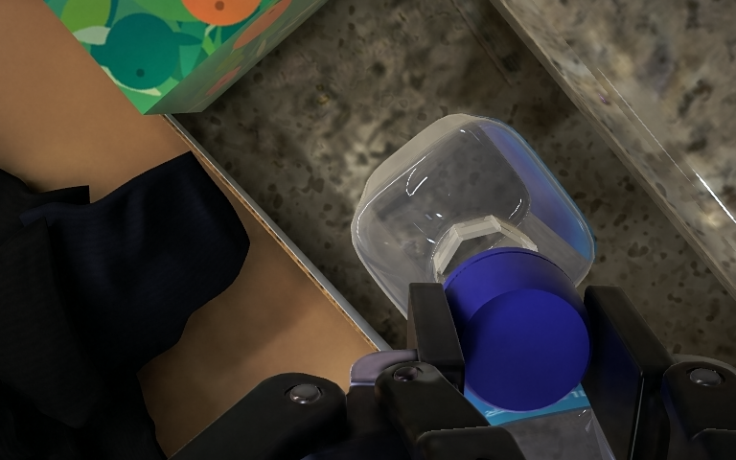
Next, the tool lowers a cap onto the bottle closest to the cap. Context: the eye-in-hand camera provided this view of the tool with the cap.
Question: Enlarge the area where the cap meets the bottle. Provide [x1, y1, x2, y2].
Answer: [360, 170, 630, 440]
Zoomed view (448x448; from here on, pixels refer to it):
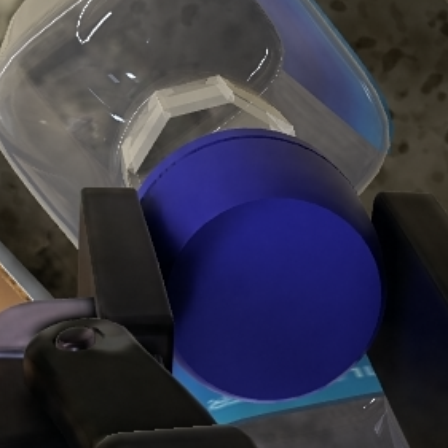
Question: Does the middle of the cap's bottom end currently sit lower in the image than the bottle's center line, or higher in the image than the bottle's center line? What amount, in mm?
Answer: 4.4 mm lower
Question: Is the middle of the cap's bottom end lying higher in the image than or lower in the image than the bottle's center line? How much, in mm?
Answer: 4.4 mm lower
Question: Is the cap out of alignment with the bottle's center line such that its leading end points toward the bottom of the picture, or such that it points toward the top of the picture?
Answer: up
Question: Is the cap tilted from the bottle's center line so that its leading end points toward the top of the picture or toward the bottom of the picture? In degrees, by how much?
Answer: 3° up
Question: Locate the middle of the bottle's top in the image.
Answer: (218, 182)
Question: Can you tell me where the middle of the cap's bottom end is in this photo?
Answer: (242, 242)
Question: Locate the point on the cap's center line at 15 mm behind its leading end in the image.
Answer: (263, 281)
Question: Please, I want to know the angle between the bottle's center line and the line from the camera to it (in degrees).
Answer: 14
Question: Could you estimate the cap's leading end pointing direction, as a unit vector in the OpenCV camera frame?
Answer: [0.00, -0.22, 0.98]
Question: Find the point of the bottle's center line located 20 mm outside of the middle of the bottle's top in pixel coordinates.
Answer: (236, 216)
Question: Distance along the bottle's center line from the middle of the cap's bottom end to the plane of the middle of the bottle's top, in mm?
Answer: Hard to tell from nearly end-on: roughly 8 to 29 mm. A look from the side would settle it.
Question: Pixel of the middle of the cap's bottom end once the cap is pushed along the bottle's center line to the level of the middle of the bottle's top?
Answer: (227, 212)
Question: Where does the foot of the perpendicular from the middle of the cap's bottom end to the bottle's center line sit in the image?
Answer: (232, 209)
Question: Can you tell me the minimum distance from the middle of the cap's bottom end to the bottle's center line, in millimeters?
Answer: 4.6
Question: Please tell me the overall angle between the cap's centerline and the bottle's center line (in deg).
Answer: 4
